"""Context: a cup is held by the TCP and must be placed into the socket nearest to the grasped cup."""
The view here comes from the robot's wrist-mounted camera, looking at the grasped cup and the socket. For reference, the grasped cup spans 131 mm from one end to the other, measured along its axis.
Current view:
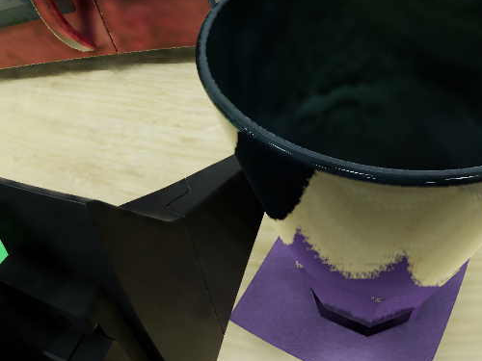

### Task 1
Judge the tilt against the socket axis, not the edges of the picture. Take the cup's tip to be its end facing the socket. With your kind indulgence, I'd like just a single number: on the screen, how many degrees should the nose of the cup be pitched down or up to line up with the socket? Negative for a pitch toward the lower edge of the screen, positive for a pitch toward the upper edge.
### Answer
+6°
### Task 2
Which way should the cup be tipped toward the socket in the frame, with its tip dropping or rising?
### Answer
rising
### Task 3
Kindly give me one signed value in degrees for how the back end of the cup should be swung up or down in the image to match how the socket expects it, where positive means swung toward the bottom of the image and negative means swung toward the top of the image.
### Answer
+6°
